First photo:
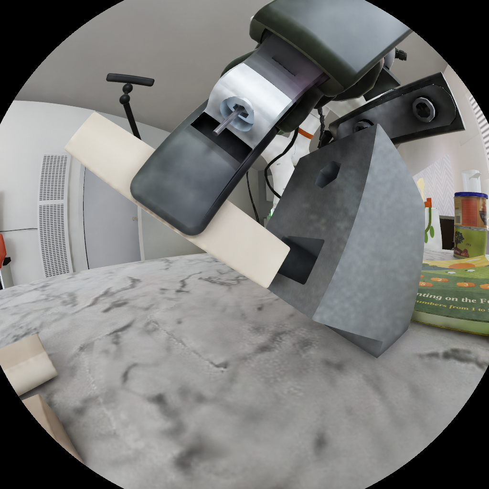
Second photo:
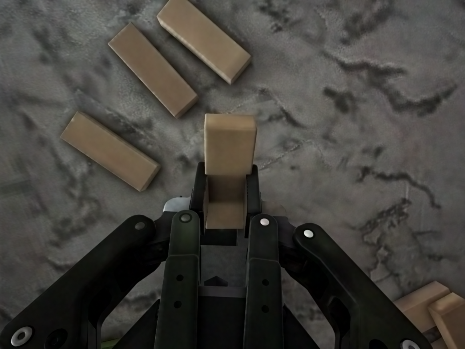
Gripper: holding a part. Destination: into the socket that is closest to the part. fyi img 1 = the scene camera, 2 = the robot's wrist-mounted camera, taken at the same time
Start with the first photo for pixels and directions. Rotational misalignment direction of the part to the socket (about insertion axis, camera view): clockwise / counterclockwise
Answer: counterclockwise

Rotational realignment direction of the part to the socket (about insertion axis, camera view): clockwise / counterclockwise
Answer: clockwise

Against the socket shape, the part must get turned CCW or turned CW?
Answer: CW

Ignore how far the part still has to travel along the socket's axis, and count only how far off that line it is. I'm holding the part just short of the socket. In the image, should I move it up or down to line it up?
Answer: up

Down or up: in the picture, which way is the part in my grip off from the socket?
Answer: down

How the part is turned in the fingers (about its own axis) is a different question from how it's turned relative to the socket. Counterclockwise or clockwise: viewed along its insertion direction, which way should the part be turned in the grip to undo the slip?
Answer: It should be turned clockwise in the grip.

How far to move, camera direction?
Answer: 3.3 mm toward the camera.

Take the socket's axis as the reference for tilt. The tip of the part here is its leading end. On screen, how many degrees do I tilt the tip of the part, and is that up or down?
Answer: 6°, up

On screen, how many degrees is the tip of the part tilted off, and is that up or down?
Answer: 6°, down
